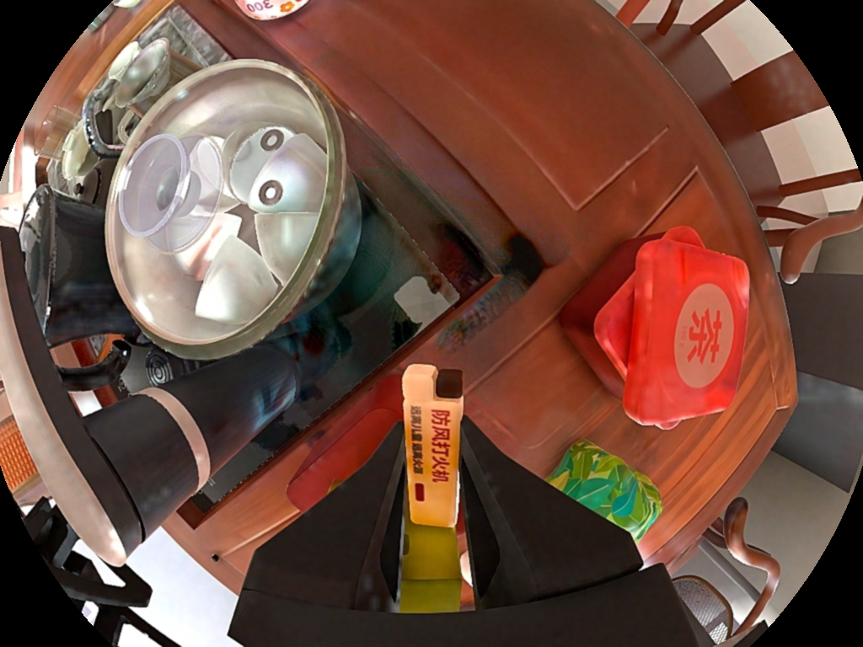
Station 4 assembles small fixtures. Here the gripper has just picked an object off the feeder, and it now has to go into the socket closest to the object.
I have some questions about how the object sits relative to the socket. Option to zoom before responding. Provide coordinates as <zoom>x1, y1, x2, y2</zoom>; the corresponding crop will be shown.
<zoom>300, 367, 580, 647</zoom>
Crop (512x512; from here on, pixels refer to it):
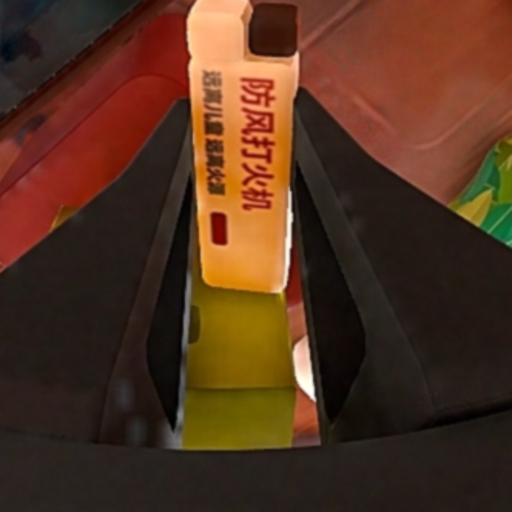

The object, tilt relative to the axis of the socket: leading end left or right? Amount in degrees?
right, 0.9 deg

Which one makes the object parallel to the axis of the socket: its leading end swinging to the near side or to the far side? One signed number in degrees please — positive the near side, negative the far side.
7.2

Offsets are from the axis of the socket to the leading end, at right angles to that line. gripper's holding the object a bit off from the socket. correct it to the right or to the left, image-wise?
to the left

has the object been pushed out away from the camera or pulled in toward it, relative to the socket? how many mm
pushed out away from the camera, 13.2 mm

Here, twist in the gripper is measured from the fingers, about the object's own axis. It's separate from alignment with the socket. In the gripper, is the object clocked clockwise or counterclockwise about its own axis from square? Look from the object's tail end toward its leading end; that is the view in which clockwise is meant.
clockwise

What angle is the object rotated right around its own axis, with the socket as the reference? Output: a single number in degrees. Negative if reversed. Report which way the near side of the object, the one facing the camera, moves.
-10.3

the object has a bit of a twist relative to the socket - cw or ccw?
cw

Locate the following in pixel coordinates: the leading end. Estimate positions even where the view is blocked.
(246, 277)

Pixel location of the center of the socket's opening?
(149, 322)

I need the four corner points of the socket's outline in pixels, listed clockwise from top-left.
(104, 300), (201, 305), (199, 344), (94, 338)

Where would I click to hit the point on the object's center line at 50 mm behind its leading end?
(245, 110)

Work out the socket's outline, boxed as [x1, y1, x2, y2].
[94, 300, 201, 344]

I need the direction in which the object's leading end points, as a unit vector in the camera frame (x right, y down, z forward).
[0.01, 0.97, 0.24]

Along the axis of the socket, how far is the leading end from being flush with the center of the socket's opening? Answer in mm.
1.1 mm

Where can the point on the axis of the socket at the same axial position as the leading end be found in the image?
(148, 319)

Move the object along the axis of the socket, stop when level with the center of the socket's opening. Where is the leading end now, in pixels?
(246, 281)

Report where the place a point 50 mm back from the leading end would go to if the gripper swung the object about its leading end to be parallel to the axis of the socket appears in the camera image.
(245, 95)
